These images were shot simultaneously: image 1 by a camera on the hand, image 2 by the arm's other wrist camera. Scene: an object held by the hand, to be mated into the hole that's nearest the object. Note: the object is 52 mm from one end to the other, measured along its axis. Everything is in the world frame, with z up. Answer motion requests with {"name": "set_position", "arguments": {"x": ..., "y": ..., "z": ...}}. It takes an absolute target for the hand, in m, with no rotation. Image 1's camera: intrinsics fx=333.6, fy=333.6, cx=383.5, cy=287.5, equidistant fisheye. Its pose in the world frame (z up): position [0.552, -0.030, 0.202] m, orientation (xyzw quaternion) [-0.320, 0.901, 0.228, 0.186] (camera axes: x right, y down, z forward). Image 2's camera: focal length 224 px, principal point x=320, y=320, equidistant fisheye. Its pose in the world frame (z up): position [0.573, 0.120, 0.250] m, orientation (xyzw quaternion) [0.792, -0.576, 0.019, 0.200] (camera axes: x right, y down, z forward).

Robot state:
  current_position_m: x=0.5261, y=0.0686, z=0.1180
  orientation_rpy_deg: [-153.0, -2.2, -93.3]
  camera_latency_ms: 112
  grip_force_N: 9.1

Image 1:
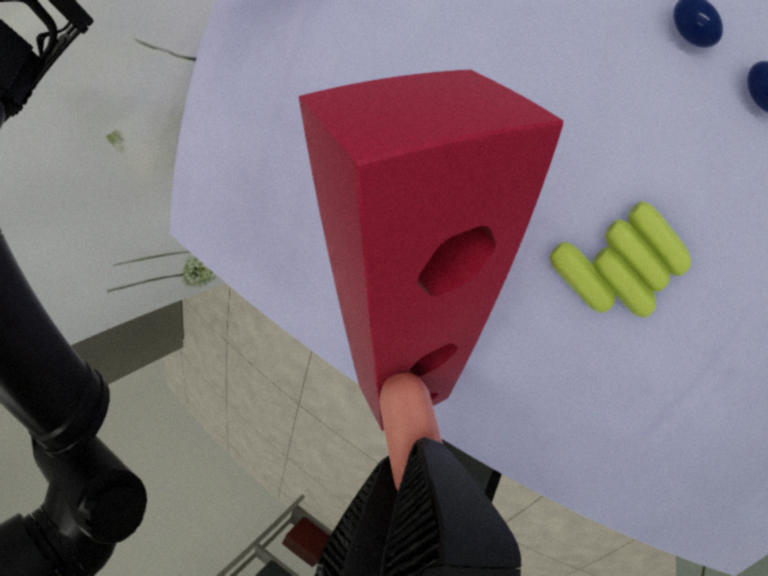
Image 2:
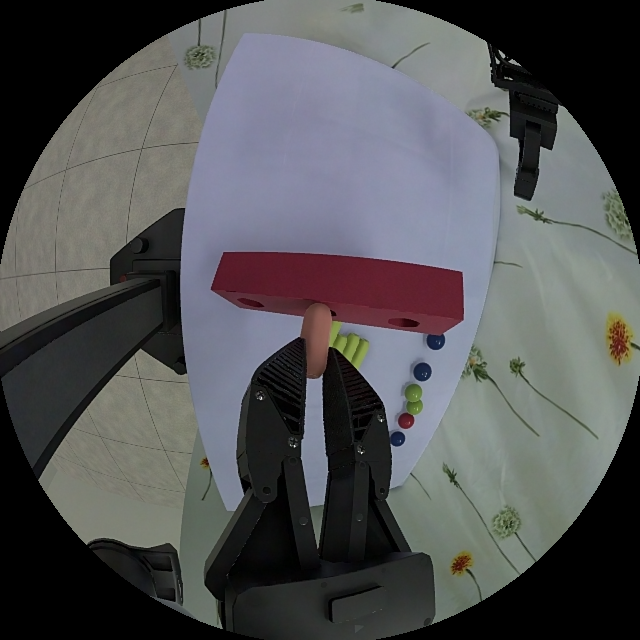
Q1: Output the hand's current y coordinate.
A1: 0.0686
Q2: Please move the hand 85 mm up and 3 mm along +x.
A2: {"name": "set_position", "arguments": {"x": 0.5291, "y": 0.0686, "z": 0.2030}}
